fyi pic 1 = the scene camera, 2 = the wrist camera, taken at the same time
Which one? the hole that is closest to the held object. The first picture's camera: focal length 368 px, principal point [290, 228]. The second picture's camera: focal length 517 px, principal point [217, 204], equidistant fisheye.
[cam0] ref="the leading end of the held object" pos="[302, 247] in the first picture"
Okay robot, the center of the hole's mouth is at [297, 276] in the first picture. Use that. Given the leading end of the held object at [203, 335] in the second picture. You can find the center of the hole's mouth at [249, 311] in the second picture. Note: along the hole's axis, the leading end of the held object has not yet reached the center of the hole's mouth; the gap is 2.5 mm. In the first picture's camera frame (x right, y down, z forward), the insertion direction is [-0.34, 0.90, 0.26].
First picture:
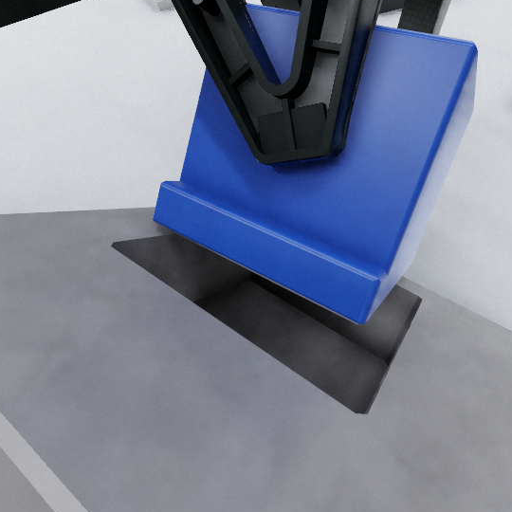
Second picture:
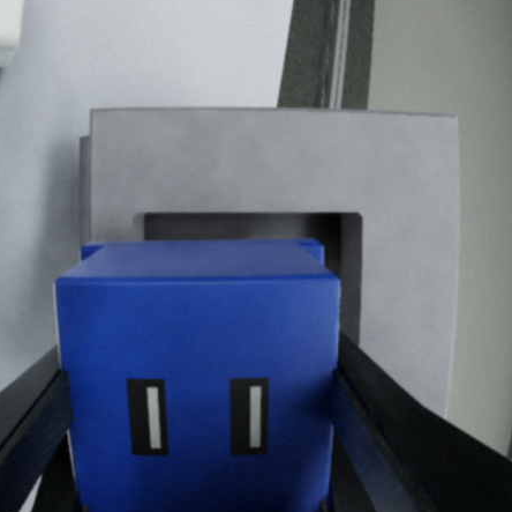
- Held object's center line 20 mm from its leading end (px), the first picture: [329, 167]
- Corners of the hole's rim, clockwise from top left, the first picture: [106, 243], [270, 220], [423, 298], [364, 419]
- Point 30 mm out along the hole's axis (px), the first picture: [352, 139]
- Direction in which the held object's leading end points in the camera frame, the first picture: [-0.29, 0.93, 0.24]
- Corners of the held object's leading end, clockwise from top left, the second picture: [87, 240], [317, 237], [312, 416], [99, 418]
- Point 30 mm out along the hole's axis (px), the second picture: [260, 344]
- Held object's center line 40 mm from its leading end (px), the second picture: [198, 408]
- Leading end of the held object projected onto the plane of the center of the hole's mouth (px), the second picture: [203, 332]
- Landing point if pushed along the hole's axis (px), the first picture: [298, 257]

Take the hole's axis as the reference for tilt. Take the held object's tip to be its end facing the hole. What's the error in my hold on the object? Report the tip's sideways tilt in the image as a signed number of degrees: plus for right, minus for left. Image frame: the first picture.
3°

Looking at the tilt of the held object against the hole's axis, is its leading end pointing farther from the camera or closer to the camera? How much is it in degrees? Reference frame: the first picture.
Closer, 1 degree

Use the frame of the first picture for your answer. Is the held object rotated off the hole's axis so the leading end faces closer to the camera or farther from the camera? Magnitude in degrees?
Closer, 1 degree

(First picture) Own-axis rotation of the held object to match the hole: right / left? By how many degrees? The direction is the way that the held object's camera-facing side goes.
Left, 1 degree

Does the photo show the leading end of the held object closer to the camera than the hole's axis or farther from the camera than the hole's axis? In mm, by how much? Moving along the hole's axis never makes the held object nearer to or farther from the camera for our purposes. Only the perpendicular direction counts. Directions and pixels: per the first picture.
Farther, 12 mm

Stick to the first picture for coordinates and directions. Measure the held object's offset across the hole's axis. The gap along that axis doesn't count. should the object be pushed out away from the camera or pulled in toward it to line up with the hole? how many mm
pulled in toward the camera, 12 mm
